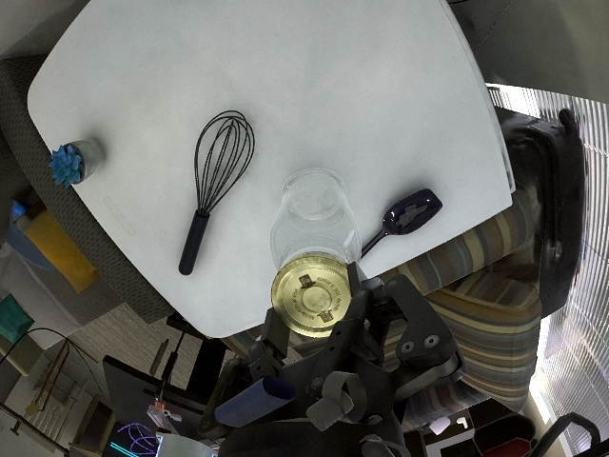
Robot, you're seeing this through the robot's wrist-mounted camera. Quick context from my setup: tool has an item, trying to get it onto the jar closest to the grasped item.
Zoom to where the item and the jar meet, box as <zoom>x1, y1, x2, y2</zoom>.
<zoom>250, 210, 400, 360</zoom>
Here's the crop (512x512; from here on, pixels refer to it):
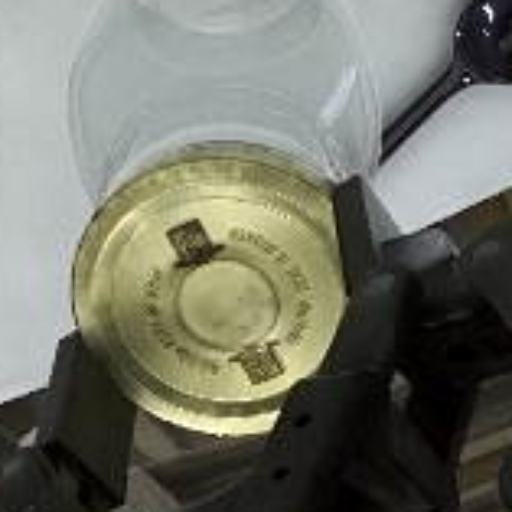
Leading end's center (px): [230, 284]
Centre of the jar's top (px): [226, 231]
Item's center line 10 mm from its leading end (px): [224, 305]
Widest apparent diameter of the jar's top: 256 px
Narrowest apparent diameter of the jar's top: 202 px
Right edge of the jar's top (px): [356, 228]
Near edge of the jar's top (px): [224, 120]
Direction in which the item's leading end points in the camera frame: [0.15, -0.22, 0.96]
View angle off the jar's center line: 38.2°
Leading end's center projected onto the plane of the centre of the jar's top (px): [229, 231]
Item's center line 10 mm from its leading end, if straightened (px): [230, 315]
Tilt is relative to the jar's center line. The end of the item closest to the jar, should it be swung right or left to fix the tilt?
It should be swung left.
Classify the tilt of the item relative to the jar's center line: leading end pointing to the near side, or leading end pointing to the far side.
Far side
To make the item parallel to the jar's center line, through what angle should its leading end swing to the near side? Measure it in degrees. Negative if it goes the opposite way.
15.4
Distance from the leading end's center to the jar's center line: 0.6 mm
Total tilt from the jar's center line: 16.8°
